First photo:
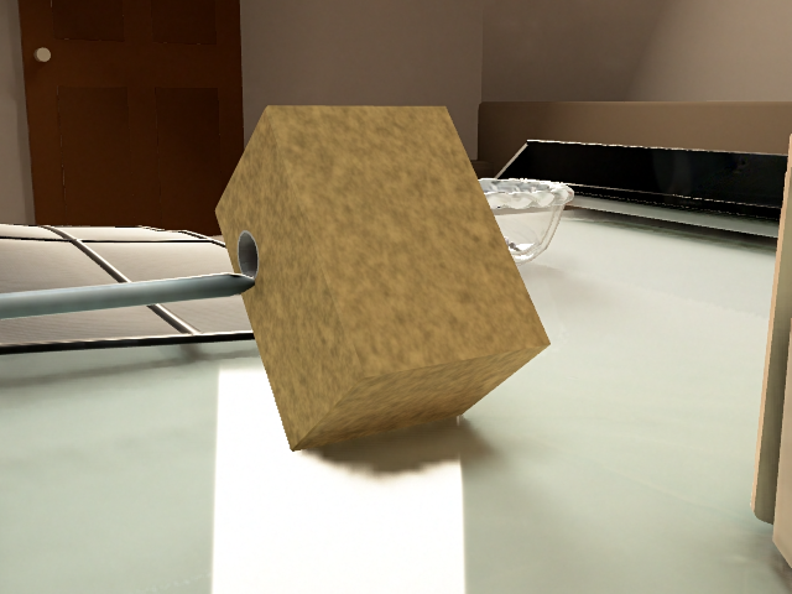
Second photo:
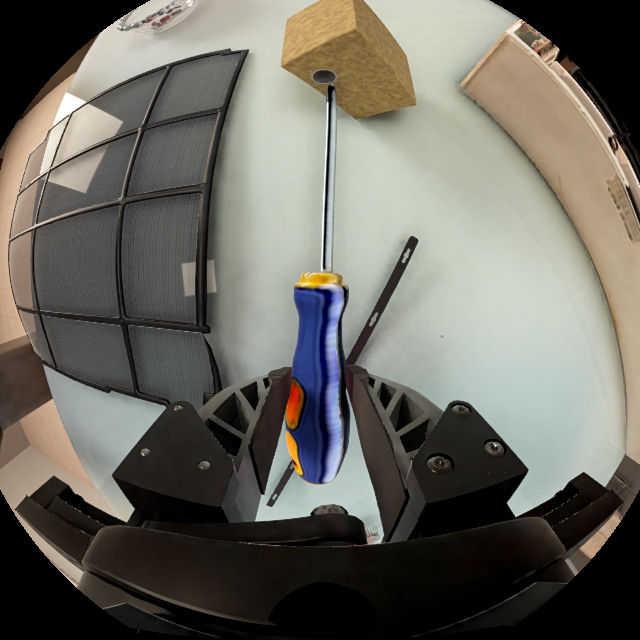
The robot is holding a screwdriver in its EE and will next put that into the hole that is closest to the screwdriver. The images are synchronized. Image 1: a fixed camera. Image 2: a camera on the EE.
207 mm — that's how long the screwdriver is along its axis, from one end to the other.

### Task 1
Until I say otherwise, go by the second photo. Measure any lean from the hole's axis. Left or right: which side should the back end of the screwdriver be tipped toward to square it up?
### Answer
Right

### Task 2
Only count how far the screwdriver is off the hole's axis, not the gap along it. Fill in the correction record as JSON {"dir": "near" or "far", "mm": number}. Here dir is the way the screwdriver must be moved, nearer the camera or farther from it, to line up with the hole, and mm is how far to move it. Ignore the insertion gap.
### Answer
{"dir": "near", "mm": 6}

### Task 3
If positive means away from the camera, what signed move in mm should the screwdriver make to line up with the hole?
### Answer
-6 mm

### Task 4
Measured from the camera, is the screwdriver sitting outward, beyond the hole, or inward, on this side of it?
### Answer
Outward

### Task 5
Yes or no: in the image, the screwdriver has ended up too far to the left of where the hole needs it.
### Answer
No

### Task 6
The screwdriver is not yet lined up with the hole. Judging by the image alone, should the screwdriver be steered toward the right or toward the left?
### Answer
Toward the left
